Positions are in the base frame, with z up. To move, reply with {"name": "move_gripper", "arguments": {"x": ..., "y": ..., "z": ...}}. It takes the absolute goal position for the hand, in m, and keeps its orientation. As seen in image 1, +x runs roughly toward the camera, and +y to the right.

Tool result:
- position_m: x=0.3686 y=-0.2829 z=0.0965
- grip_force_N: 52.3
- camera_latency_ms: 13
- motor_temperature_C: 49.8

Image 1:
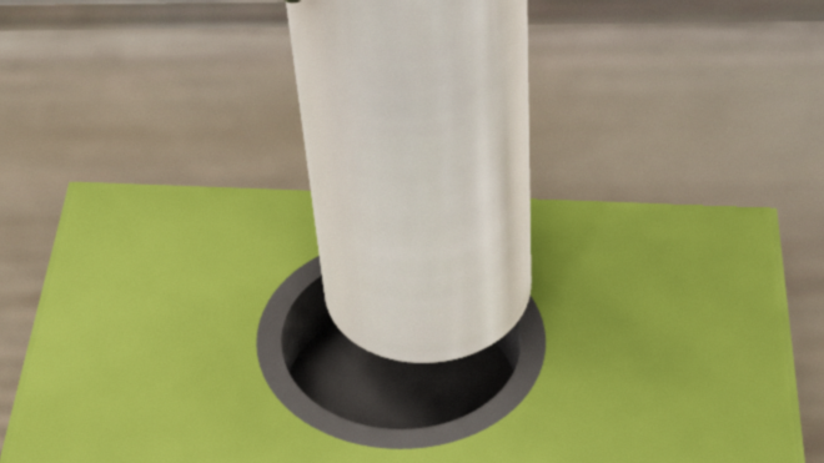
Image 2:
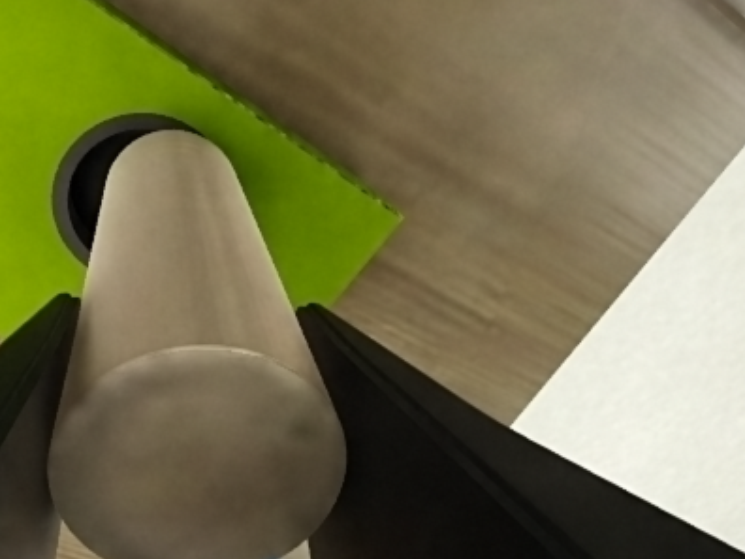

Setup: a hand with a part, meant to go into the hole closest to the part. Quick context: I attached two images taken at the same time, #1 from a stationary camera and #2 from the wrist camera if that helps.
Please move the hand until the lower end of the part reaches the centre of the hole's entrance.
{"name": "move_gripper", "arguments": {"x": 0.3739, "y": -0.2873, "z": 0.0921}}
